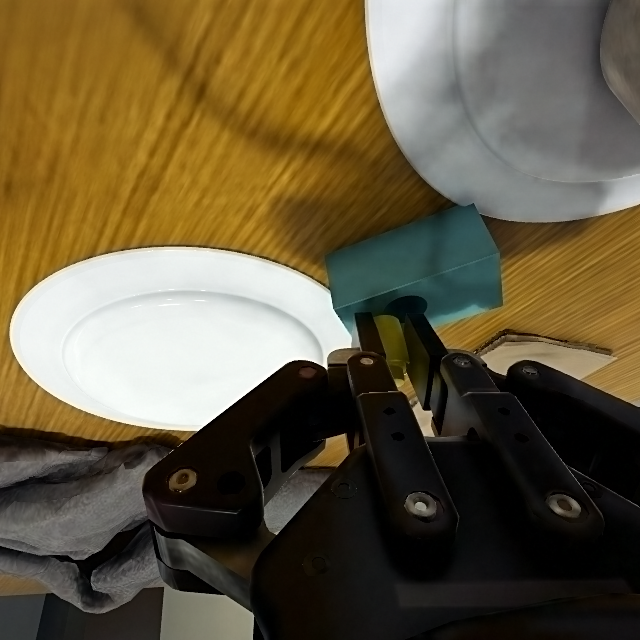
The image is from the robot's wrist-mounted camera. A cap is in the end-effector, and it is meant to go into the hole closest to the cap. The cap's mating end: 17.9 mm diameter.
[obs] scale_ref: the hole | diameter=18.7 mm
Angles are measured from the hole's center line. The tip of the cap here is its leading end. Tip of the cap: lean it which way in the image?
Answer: Left
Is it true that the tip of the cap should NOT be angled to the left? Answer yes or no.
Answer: no
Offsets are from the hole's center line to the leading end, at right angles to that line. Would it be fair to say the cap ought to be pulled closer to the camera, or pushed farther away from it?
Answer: pulled
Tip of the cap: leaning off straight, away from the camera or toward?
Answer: Toward
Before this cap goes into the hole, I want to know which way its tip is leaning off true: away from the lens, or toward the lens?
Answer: Toward the lens
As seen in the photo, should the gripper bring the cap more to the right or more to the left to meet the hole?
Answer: It should bring it more to the right.
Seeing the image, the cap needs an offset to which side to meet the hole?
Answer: The right
